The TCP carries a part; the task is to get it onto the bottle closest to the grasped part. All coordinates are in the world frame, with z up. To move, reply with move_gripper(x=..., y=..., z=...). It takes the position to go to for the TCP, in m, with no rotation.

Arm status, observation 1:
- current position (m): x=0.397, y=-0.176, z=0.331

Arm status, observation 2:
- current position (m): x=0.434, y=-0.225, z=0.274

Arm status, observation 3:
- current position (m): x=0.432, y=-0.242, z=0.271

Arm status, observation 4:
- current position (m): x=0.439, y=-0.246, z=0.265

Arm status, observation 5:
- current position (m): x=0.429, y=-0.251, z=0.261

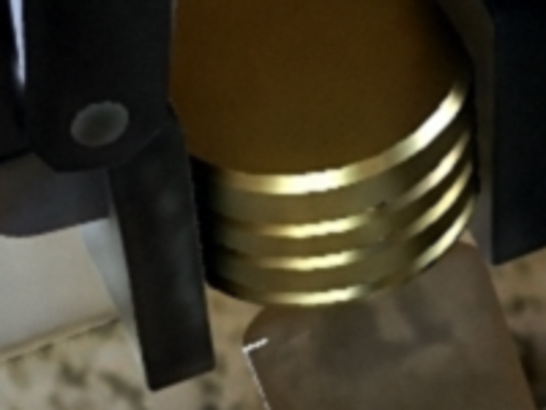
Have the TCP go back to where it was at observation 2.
move_gripper(x=0.434, y=-0.225, z=0.274)

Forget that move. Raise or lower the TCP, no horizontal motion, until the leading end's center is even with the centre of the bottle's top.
move_gripper(x=0.429, y=-0.251, z=0.249)

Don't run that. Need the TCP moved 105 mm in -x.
move_gripper(x=0.324, y=-0.251, z=0.261)
